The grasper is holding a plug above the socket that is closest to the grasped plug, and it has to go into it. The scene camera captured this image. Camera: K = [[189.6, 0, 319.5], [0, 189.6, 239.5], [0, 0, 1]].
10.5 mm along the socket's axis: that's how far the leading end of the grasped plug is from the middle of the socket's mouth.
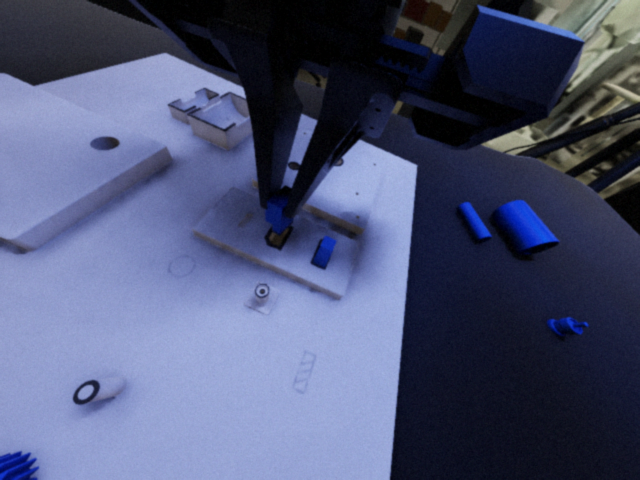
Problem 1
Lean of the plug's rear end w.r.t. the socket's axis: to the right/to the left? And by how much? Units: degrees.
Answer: left, 2°
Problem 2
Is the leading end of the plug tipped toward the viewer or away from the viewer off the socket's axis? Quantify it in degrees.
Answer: toward, 10°
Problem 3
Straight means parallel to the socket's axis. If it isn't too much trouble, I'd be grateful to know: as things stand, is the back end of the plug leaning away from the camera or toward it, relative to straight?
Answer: Away
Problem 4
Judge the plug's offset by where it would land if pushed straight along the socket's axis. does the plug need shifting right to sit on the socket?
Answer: no
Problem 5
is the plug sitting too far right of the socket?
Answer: yes
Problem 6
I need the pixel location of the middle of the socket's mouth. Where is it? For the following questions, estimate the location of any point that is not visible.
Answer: (278, 234)
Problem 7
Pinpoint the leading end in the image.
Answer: (281, 226)
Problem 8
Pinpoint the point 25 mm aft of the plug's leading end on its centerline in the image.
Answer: (283, 198)
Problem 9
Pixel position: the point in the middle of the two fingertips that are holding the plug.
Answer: (280, 213)
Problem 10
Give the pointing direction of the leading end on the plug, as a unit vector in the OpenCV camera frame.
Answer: [-0.20, 0.65, 0.73]
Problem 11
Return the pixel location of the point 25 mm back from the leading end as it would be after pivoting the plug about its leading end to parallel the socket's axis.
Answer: (284, 203)
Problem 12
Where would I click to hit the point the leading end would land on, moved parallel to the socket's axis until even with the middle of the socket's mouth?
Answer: (280, 234)
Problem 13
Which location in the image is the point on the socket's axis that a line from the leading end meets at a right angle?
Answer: (279, 226)
